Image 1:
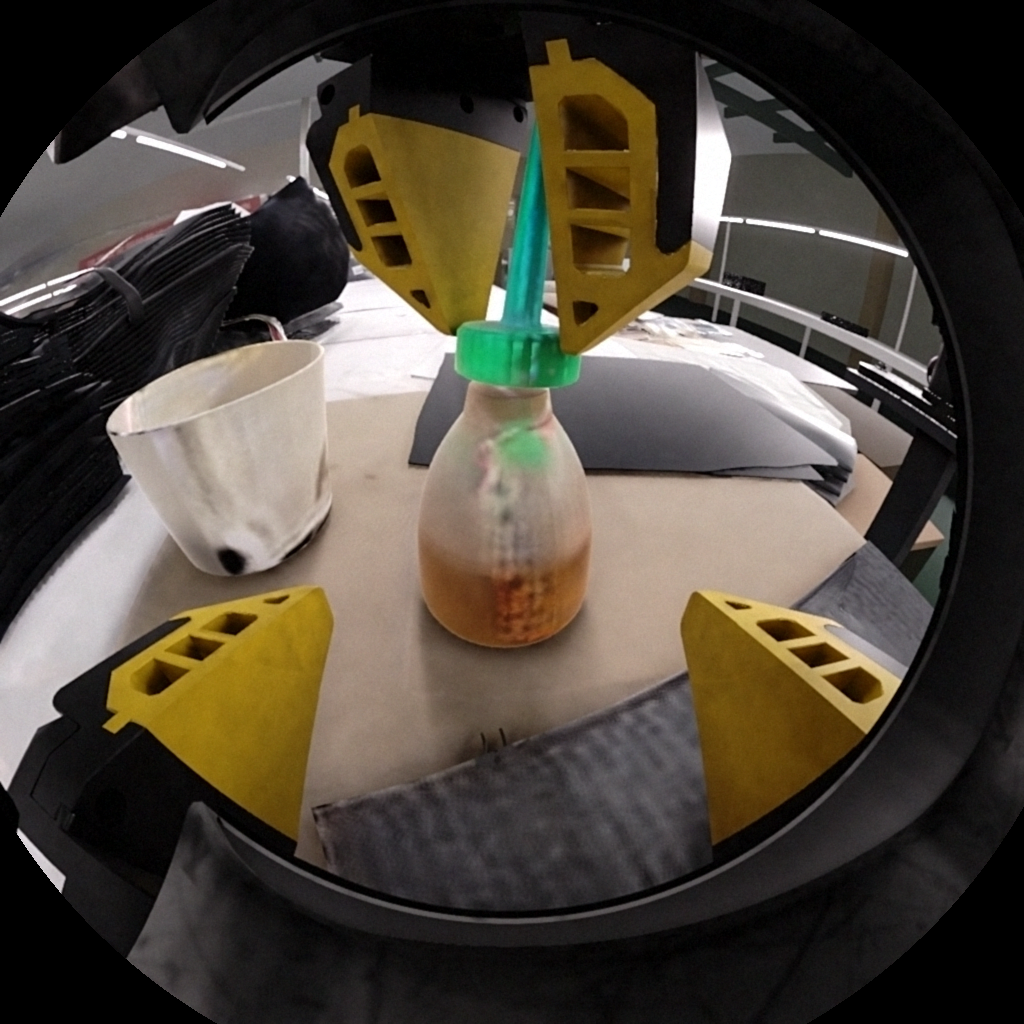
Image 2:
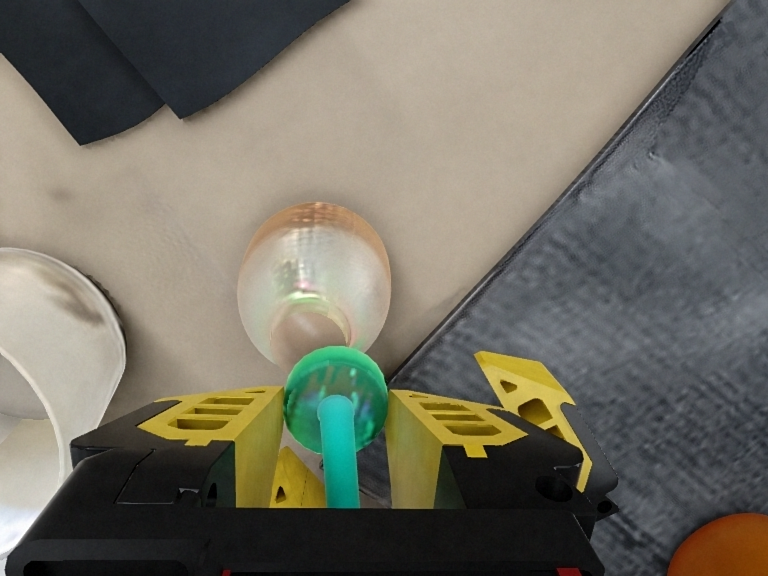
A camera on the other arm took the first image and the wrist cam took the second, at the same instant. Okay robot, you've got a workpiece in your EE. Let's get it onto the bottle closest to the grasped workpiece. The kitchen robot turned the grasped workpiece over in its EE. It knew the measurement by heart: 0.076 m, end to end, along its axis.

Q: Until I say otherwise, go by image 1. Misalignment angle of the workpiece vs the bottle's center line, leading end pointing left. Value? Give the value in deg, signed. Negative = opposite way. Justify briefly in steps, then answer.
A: Leading end at (516, 373)
50 mm back along its center line: (532, 183)
If it were straight, that would be at (525, 179)
The difference has a component of 7.4 px right
At about 4.31 px/mm, that's 7.4 / 4.31 = 1.7 mm
Its tail end leans asin(1.7 / 50) = 2° that way, so its leading end points left
Answer: 2
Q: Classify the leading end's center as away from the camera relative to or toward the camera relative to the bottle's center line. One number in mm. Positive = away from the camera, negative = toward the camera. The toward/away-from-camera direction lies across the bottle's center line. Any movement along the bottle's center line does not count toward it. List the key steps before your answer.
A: Image 1: leading end at (516, 373), bottle at (508, 385)
Image 2: leading end at (336, 392), bottle at (308, 346)
Let g be the gap along the axis, d the offset away from image 1's camera, and s the offset to the right in image 1
s ≈ 2.0 mm
In image 1 it looks 3.2 mm out along the axis: 0.94 g + 0.33 d = 3.2
In image 2 it looks 13.6 mm out along the axis: 0.43 g - 0.74 d - 0.51 s = 13.6
Solving: g = 8.6 mm, d = -14.8 mm
Answer: -14.8
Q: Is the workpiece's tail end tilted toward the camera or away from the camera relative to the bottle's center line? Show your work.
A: If it were straight, the workpiece would be seen about 72° from end-on
It's seen about 77° from end-on
Its tail end leans 77 - 72 = 5° away from the camera, so its leading end points toward the camera
Answer: away
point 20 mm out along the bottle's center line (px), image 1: (511, 320)
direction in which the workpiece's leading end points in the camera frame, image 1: [-0.07, 0.84, 0.53]
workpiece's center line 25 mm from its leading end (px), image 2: (335, 433)
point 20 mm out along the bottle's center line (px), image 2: (305, 377)
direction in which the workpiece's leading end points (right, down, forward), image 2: [-0.09, -0.23, 0.97]
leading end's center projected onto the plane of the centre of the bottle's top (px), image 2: (335, 379)
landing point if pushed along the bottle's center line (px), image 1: (515, 403)
